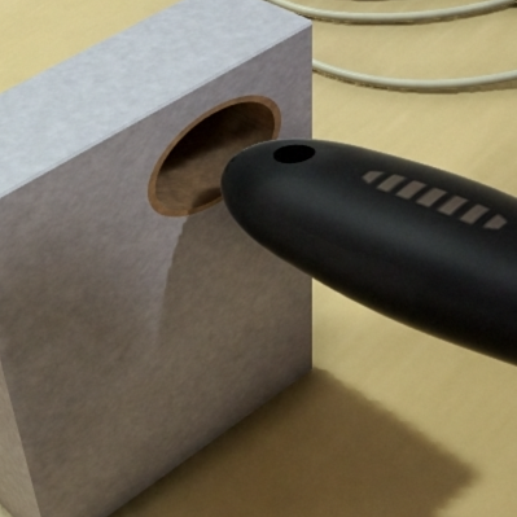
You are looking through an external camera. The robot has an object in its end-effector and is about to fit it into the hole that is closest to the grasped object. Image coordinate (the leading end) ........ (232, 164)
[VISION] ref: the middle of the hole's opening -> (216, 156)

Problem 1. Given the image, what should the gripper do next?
Swing the object's tail end 6 degrees toward the bottom of the picture, pivoting on its leading end. Then slide it straight in.
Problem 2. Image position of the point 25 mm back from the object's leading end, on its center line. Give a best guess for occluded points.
(346, 211)
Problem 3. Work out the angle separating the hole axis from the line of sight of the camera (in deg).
51
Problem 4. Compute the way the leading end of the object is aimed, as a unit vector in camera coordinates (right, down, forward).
[-0.68, -0.40, 0.61]
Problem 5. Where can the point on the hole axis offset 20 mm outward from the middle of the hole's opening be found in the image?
(296, 201)
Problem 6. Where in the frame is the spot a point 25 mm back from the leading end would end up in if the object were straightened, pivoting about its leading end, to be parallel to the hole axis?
(336, 223)
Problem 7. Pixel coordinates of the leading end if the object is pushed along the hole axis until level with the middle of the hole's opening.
(218, 156)
